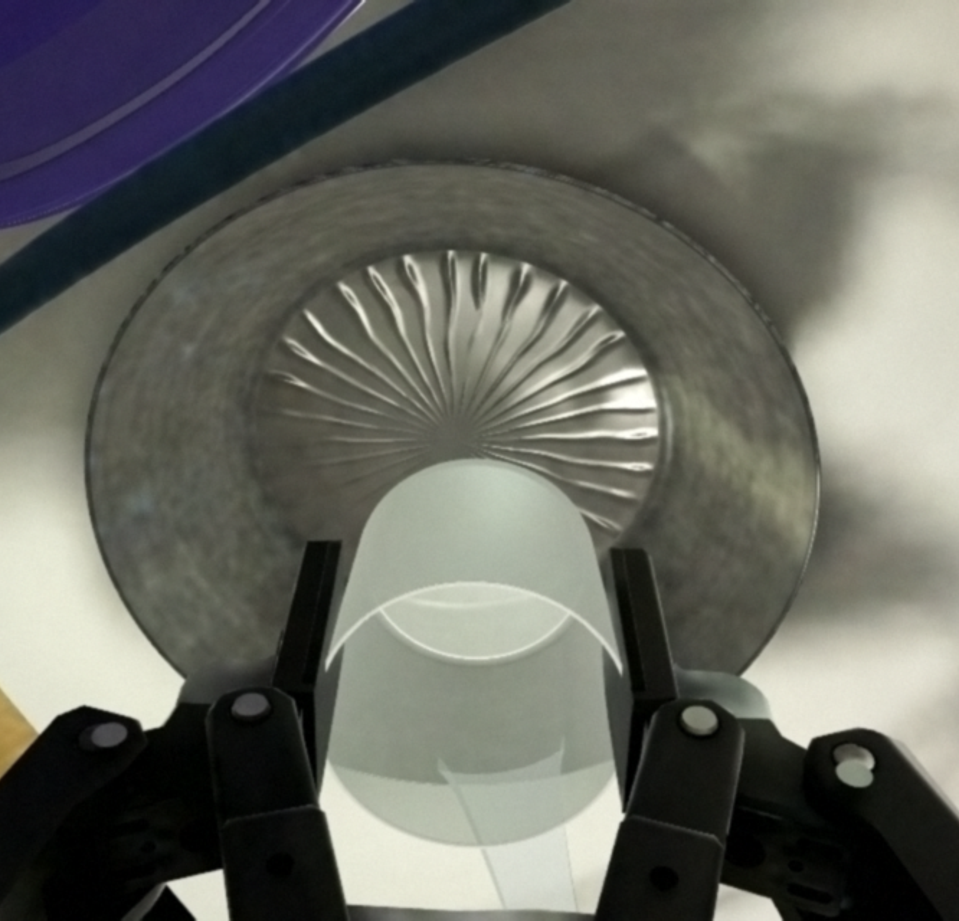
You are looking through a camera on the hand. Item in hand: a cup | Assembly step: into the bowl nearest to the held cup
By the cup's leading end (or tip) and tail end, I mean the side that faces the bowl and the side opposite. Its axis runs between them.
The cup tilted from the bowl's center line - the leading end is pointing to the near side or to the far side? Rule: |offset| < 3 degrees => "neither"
far side
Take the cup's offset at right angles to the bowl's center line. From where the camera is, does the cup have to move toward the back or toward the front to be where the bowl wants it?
front
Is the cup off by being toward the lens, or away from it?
Away from the lens, 6 mm.
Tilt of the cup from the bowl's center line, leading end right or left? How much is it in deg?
left, 1.1 degrees
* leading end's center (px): (476, 564)
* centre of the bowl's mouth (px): (447, 518)
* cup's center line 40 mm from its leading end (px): (473, 689)
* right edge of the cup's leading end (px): (593, 573)
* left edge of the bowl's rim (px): (91, 488)
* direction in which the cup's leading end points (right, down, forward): [0.03, -0.40, 0.92]
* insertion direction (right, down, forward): [0.06, -0.50, 0.86]
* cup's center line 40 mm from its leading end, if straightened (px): (466, 712)
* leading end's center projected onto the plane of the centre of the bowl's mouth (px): (477, 548)
